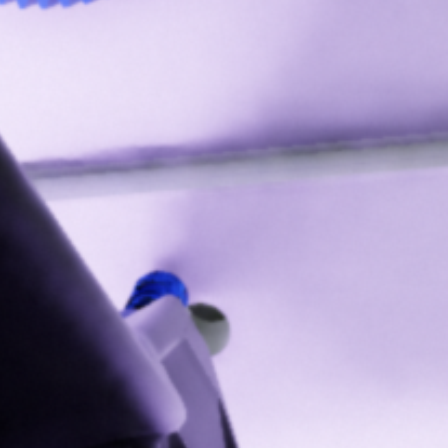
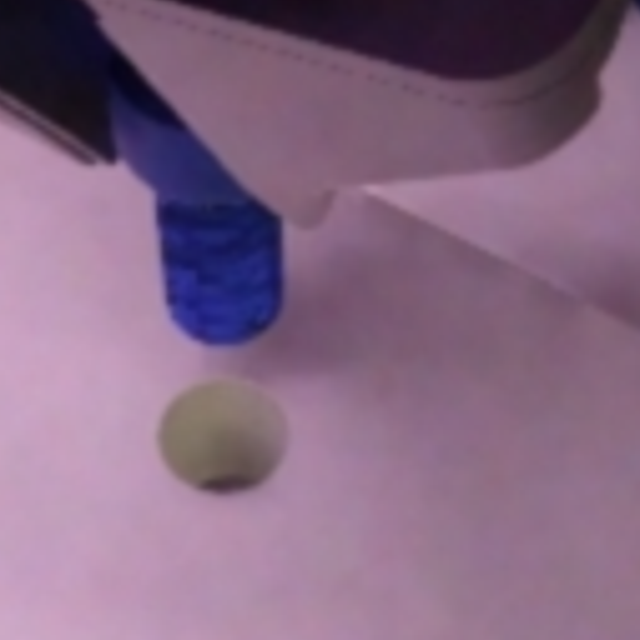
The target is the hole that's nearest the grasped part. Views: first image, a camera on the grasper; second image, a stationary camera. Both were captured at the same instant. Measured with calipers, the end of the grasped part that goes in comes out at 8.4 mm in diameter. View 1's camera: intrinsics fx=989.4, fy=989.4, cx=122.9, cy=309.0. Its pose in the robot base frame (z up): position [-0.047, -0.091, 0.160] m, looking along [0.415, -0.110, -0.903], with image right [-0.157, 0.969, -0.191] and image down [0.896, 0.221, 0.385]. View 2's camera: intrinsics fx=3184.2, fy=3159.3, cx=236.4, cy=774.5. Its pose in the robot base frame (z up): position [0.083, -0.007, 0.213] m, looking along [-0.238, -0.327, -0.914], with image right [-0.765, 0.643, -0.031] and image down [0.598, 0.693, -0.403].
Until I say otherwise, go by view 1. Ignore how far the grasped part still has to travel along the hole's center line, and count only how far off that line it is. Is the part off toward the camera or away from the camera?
toward the camera
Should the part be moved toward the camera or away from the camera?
away from the camera
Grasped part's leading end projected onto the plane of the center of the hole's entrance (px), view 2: [226, 323]
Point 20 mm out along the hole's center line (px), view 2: [213, 277]
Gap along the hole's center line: 4 mm
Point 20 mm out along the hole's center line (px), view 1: [183, 390]
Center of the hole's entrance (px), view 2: [224, 434]
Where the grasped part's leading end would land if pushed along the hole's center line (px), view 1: [164, 286]
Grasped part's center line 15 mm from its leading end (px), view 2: [216, 170]
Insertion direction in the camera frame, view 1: [0.19, -0.38, 0.90]
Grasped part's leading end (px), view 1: [161, 295]
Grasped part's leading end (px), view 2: [224, 295]
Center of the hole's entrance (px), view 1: [201, 330]
